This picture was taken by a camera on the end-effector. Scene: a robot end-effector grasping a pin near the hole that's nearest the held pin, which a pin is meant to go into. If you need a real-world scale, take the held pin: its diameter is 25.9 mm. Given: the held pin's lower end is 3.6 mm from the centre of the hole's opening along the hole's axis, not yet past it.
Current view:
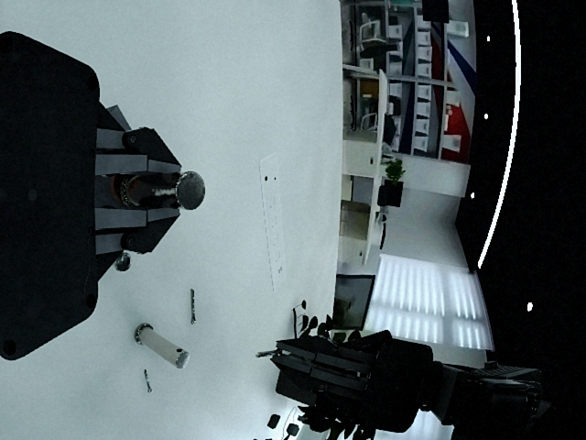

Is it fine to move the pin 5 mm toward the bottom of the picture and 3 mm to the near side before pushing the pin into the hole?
Not yet. That move goes the wrong way. Tilt the pin's rear end 4° toward the bottom of the picture and 7° to the far side, pivoting on its leading end. Shift the pin 5 mm toward the top of the picture and 3 mm to the near side. Then slide it straight in.
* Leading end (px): (135, 190)
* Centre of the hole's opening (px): (130, 182)
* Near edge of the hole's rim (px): (114, 180)
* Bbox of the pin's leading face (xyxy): [119, 171, 151, 209]
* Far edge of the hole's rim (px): (145, 185)
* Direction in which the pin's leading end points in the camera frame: [-0.87, -0.09, 0.48]
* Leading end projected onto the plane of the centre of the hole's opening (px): (133, 189)
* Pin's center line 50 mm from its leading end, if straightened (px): (182, 198)
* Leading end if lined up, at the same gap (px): (132, 182)
